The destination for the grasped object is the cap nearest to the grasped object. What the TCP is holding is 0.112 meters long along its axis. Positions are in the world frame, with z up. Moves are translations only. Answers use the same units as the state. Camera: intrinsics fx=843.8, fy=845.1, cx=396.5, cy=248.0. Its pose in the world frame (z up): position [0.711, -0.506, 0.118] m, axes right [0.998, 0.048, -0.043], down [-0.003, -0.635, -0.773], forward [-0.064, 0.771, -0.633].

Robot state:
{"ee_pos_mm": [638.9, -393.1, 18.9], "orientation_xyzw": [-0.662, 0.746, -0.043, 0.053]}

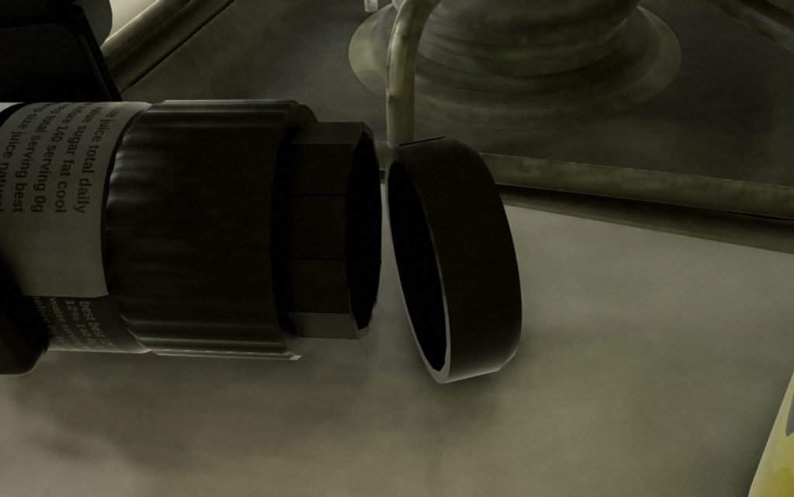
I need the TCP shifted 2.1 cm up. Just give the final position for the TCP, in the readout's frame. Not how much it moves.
[638.9, -393.1, 39.9]
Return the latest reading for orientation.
[-0.662, 0.746, -0.043, 0.053]
